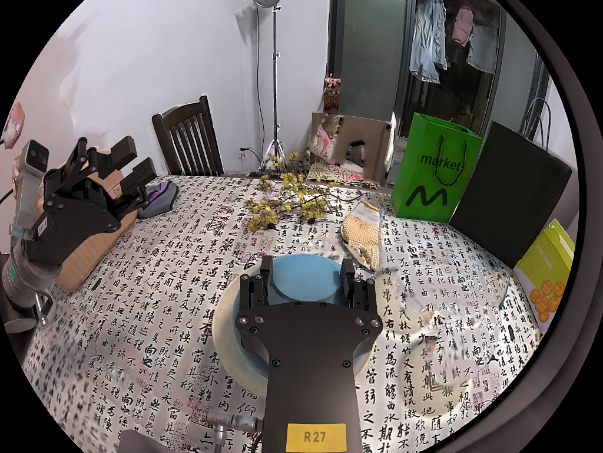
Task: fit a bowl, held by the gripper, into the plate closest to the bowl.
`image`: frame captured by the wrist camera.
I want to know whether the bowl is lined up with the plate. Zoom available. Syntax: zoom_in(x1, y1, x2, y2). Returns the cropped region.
zoom_in(110, 103, 460, 453)
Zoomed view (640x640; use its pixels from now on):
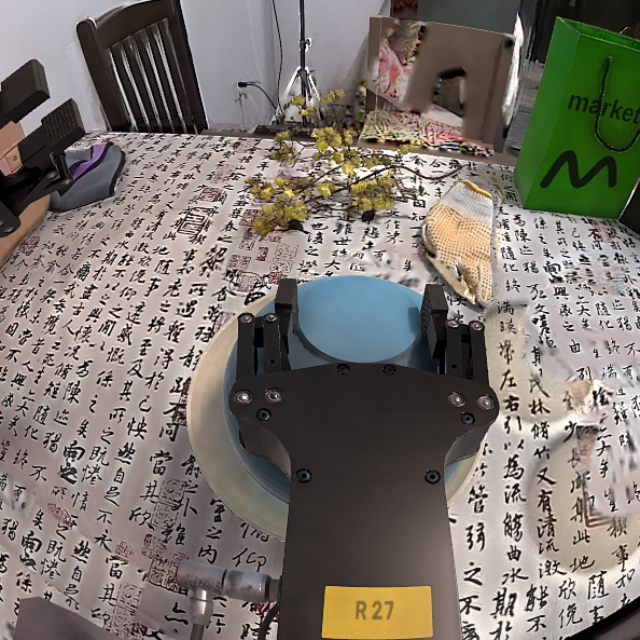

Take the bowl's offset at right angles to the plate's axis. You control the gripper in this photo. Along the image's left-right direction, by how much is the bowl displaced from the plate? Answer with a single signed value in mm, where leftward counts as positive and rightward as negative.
-9.1 mm

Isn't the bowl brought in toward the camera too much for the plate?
Yes

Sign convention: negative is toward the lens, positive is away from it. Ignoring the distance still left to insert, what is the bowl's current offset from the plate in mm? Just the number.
-10.2

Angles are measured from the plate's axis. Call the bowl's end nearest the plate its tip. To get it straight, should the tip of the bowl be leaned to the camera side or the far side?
Lean it 11° to the far side.

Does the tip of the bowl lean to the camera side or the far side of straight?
It leans to the camera side, by 11°.

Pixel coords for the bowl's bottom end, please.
(351, 400)

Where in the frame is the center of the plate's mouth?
(336, 396)

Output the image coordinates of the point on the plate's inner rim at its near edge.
(330, 545)

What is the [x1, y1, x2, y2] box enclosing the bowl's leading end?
[225, 315, 473, 519]

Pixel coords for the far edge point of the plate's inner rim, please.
(341, 282)

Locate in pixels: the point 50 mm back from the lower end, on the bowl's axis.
(356, 347)

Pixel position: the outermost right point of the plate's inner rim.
(482, 394)

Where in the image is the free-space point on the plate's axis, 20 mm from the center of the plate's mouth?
(336, 383)

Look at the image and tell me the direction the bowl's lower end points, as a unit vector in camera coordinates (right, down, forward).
[-0.05, 0.85, 0.52]

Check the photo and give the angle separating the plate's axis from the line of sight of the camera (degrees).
23°

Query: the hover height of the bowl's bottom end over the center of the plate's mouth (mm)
17.1 mm

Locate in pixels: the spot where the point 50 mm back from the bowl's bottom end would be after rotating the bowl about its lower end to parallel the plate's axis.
(354, 362)

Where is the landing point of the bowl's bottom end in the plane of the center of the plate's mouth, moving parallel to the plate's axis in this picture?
(350, 410)

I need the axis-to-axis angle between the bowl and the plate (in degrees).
11°
